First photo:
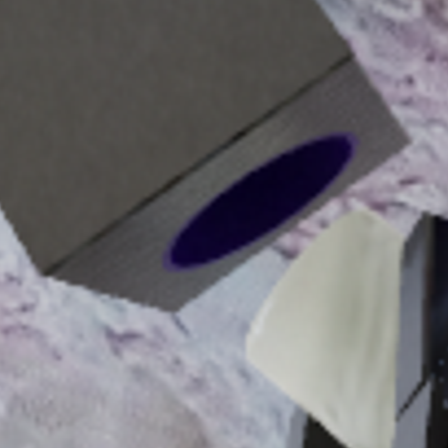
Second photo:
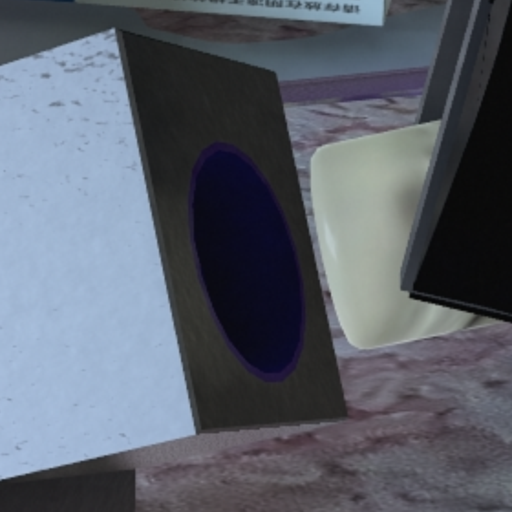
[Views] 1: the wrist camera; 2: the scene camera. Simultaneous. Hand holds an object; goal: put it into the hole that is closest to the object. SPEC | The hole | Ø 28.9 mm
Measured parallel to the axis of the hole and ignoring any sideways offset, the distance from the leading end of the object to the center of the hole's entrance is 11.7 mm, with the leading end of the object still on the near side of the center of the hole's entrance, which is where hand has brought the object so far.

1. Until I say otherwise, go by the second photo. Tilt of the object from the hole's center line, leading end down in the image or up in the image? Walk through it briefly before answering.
Leading end at [330, 250]
10 mm back along its center line: [409, 234]
If it were straight, that would be at [404, 231]
The difference has a component of 4.5 px down in the image
At about 8.13 px/mm, that's 4.5 / 8.13 = 0.6 mm
Its back end leans asin(0.6 / 10) = 3° that way, so its leading end points up in the image
Final answer: up
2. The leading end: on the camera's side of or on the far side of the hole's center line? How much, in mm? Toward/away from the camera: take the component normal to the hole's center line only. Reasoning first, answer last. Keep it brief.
The second photo: leading end at [330, 250], hole at [249, 261]
The first photo: leading end at [304, 278], hole at [262, 203]
Let g be the gap along the axis, d the offset away from the second photo's camera, and s the offset downward in the second photo
s ≈ 1.3 mm
In the second photo it looks 10.1 mm out along the axis: 0.91 g + 0.41 d = 10.1
In the first photo it looks -0.9 mm across the axis (right is positive): 0.97 d + 0.25 s = -0.9
Solving: g = 11.7 mm, d = -1.3 mm
Final answer: camera's side, 1.3 mm
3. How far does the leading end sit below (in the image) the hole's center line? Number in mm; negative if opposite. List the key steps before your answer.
Leading end at [330, 250], hole at [249, 261]
Gap along the axis ≈ 11.7 mm
Pushed straight in, it lands at [248, 272]
Its miss has a component of 10.3 px down in the image
Scale that way ≈ 7.88 px/mm
Offset = 10.3 / 7.88 = 1.3 mm
Final answer: 1.3
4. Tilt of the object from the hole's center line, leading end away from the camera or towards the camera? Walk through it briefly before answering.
If it were straight, the object would be seen about 68° from end-on
It's seen about 84° from end-on
Its back end leans 84 - 68 = 16° away from the camera, so its leading end points towards the camera
Final answer: towards
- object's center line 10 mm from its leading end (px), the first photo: [360, 325]
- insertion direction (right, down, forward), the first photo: [-0.56, -0.77, 0.31]
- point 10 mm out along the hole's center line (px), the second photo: [319, 242]
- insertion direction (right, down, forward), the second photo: [-0.88, 0.23, 0.42]
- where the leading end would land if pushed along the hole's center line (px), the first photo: [259, 209]
